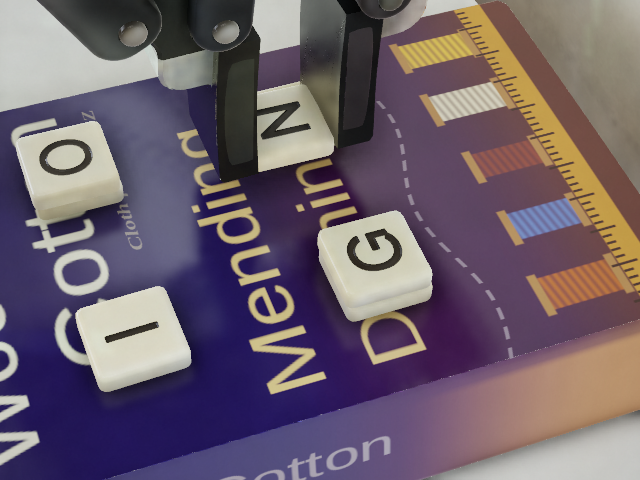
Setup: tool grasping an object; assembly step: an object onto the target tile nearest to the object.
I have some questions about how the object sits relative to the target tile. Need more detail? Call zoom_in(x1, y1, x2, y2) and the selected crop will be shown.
zoom_in(150, 80, 410, 340)
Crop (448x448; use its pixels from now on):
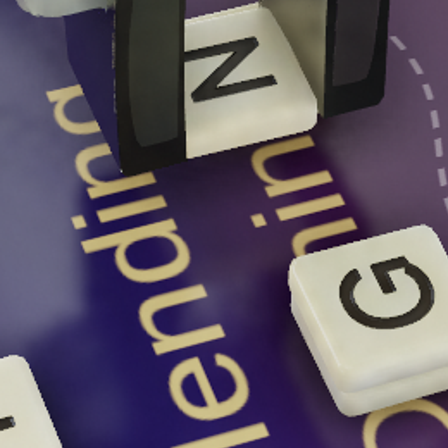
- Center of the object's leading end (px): (224, 92)
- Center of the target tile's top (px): (247, 54)
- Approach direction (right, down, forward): [-0.04, 0.63, 0.77]
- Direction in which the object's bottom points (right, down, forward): [-0.04, 0.62, 0.78]
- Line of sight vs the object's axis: 43°
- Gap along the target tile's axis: 6.7 mm
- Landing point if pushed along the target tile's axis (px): (223, 127)
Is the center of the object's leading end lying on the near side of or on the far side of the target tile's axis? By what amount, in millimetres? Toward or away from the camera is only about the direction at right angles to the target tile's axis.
13.6 mm to the near side
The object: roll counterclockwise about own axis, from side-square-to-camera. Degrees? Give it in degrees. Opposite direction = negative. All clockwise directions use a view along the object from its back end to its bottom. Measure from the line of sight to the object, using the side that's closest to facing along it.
20
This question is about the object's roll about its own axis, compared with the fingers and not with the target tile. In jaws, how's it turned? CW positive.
+3°
